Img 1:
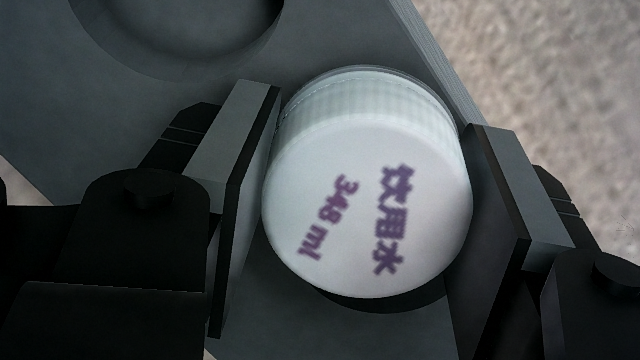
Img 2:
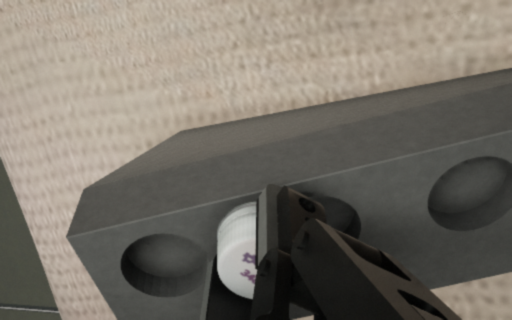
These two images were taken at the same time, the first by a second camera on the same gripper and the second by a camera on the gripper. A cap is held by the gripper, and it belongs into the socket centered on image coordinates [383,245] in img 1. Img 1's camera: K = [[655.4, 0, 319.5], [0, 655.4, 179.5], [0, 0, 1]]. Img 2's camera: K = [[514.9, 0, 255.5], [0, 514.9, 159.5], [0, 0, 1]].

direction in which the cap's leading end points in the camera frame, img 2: [0.01, -0.55, 0.84]

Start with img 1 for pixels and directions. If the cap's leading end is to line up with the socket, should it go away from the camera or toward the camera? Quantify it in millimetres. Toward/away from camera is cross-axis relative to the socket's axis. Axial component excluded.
away, 21.7 mm

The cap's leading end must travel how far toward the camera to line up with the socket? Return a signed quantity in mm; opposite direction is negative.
-21.7
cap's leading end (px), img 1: (364, 155)

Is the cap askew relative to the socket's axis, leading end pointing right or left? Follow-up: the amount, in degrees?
right, 1 deg
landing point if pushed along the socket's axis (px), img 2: (259, 227)

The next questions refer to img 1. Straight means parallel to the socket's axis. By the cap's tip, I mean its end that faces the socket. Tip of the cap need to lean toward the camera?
Yes

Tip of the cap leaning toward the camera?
No
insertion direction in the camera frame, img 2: [-0.06, -0.55, 0.83]
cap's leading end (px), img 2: (259, 234)
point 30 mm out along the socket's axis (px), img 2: (330, 292)
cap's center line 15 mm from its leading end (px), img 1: (362, 200)

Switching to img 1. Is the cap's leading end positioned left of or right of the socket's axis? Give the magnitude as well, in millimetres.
left, 2.9 mm
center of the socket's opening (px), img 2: (315, 232)
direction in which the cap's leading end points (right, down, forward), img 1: [0.07, -0.47, 0.88]
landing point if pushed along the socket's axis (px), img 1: (364, 144)

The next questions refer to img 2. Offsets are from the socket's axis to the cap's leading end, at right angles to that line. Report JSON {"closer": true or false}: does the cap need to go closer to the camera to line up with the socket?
{"closer": false}
